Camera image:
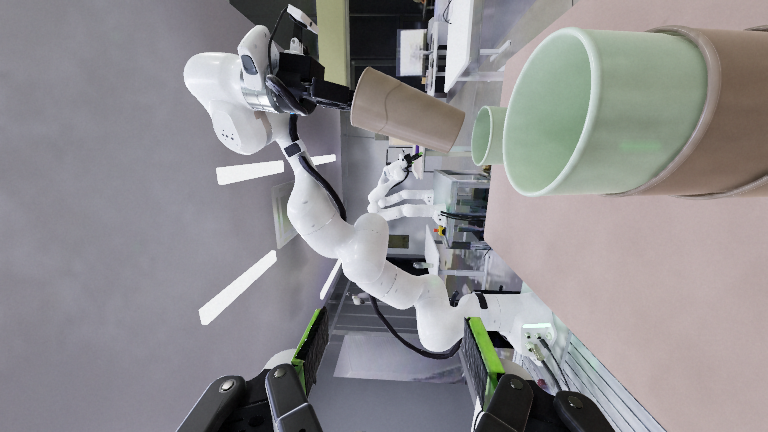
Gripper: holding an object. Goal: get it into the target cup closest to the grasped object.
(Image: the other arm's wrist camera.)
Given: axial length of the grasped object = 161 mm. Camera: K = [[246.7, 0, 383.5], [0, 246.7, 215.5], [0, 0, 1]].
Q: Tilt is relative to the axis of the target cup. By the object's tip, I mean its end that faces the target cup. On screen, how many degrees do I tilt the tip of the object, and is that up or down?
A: 19°, up
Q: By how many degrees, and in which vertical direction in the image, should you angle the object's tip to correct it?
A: 19° up
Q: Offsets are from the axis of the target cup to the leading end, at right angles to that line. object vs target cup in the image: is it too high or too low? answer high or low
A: high
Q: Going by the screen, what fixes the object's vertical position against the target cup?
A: Bring it lower
